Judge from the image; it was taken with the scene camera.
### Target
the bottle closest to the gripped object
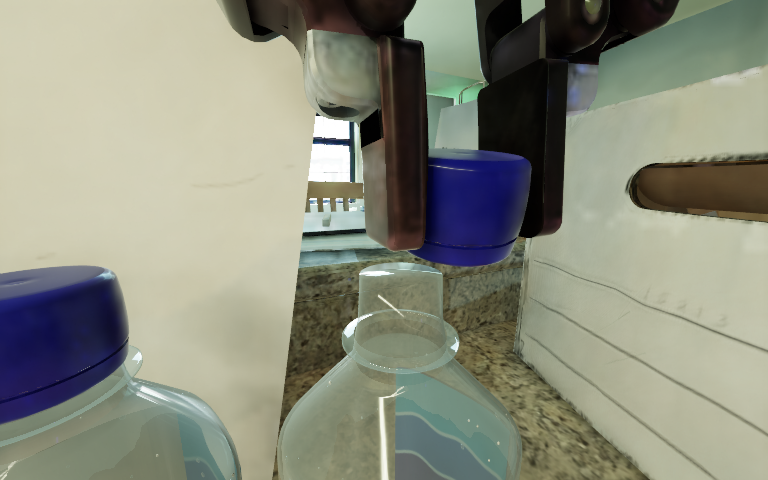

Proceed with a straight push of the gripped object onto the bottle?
Not yet. Tilt the gripped object's upper end 3 deg left and 11 deg away from the camera, pivoting on its leading end. Shift the gripped object 13.0 mm left and 2.4 mm away from the camera. Then push it straight on.
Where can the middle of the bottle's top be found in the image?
(400, 272)
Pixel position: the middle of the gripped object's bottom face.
(451, 241)
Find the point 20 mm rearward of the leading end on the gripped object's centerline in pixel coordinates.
(461, 161)
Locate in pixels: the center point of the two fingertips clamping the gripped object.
(459, 238)
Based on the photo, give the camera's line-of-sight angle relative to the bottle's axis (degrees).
73 deg
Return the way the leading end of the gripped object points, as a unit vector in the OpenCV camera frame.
[-0.03, 0.92, 0.38]
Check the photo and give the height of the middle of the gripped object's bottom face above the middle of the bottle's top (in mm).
9.6 mm
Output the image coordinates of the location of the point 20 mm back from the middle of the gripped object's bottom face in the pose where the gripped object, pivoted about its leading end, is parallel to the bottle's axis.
(454, 161)
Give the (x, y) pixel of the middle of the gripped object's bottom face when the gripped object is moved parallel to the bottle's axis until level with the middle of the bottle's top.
(449, 277)
